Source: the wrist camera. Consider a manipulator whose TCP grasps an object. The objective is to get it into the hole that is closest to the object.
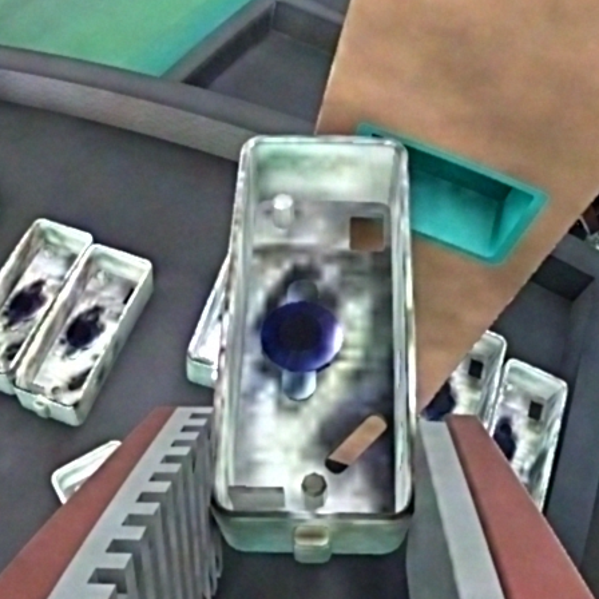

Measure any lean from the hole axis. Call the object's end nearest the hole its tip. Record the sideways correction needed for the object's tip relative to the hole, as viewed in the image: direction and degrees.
Right, 14°
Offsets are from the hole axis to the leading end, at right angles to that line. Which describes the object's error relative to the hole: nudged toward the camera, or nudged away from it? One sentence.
It's nudged toward the camera.
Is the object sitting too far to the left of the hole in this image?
Yes
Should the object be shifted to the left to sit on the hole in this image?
No
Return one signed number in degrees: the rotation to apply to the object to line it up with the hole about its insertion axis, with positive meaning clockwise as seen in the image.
10
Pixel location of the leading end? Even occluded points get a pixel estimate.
[324, 163]
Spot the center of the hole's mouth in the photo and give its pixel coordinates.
[436, 199]
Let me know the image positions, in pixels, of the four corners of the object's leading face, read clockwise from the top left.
[253, 129], [396, 132], [388, 196], [260, 193]
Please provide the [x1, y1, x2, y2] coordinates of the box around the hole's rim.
[345, 132, 535, 259]
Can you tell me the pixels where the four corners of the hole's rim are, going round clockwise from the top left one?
[370, 132], [535, 196], [491, 259], [345, 205]
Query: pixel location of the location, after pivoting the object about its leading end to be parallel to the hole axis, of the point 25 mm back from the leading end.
[273, 291]
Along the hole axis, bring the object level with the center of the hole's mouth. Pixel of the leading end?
[333, 143]
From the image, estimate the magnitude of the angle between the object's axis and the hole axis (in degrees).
14
